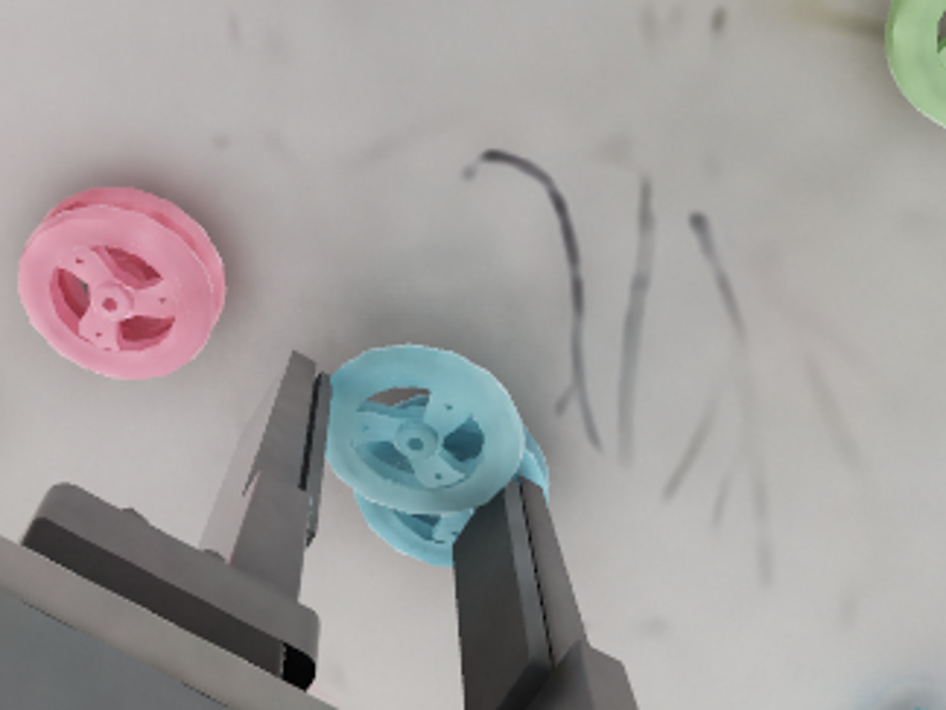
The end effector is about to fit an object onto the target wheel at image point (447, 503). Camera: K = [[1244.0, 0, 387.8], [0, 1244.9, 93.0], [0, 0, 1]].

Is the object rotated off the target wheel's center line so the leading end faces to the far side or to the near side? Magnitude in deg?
0°
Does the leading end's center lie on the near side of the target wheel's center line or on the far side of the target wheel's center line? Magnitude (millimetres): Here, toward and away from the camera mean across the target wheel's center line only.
Near side, 16.8 mm
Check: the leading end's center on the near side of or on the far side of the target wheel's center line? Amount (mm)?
Near side, 16.8 mm
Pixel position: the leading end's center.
[420, 420]
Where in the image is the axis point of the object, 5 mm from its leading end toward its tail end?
[415, 444]
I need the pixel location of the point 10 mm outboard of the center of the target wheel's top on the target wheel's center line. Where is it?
[438, 554]
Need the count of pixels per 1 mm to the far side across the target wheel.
4.7
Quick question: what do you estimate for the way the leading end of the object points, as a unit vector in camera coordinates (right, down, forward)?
[0.17, -0.47, 0.87]
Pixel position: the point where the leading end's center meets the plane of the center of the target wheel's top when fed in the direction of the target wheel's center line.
[422, 413]
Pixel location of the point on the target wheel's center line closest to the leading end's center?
[446, 510]
